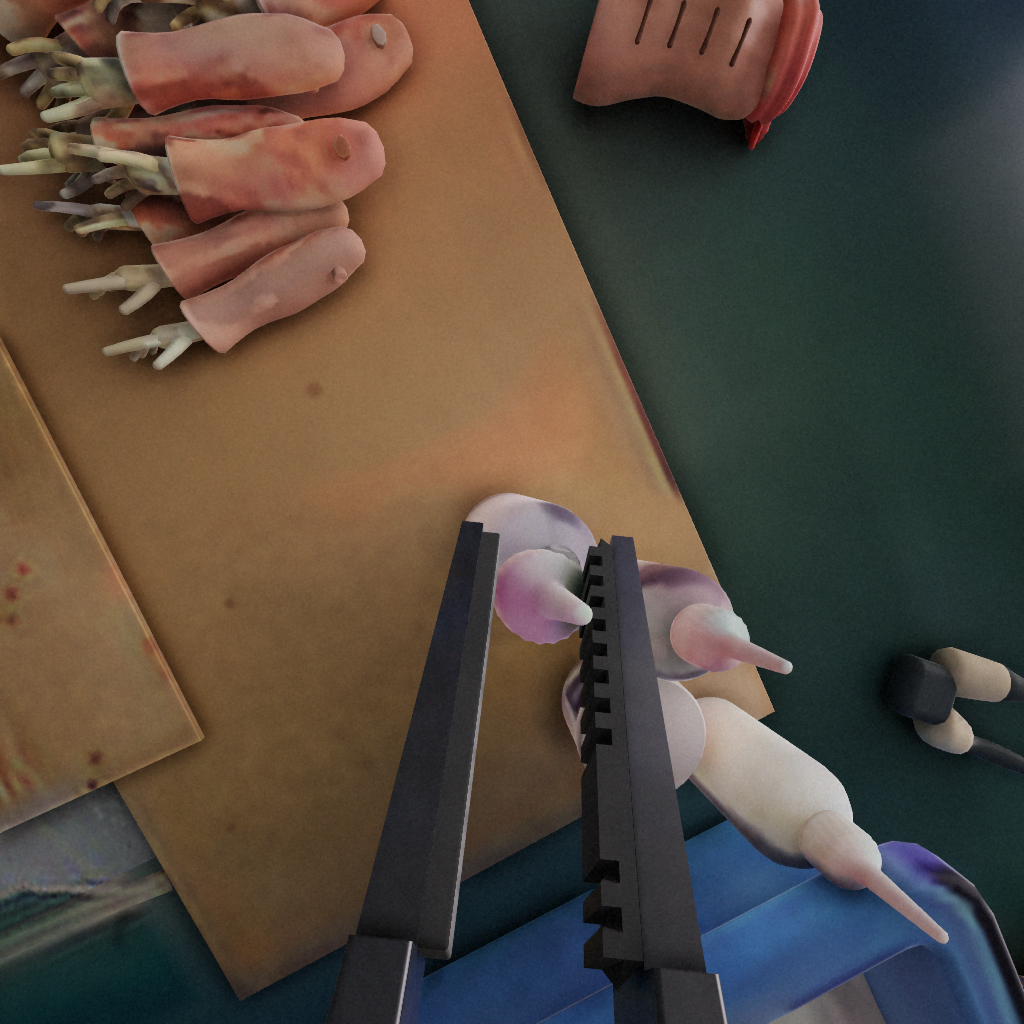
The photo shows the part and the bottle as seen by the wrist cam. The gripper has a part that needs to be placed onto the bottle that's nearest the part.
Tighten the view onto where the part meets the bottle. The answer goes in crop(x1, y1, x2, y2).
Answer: crop(420, 500, 630, 710)
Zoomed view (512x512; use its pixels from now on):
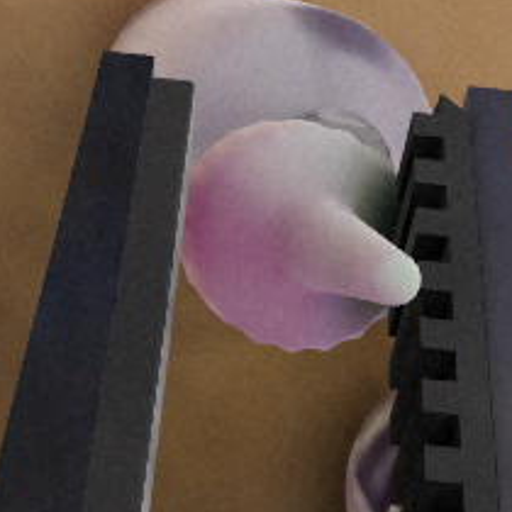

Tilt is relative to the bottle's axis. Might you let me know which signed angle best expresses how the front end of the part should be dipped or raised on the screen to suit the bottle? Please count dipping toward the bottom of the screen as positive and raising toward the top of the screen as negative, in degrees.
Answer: -8°

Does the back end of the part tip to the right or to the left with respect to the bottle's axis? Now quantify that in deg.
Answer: right, 1°

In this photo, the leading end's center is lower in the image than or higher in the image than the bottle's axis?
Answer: higher

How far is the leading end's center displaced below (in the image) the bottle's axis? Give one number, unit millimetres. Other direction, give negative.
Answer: -1.8

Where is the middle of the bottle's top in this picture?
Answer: (335, 181)

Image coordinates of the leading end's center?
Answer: (277, 224)

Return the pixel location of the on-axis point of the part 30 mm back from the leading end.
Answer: (366, 266)

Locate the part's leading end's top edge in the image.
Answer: (275, 118)

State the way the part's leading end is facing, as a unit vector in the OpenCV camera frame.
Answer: [-0.13, 0.07, 0.99]

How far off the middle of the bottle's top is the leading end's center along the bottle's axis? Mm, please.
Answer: Unclear when looking along the axis: probably 17 to 32 mm. A side view would settle it.

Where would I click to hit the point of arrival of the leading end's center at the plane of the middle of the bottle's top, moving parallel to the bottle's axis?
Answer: (237, 165)
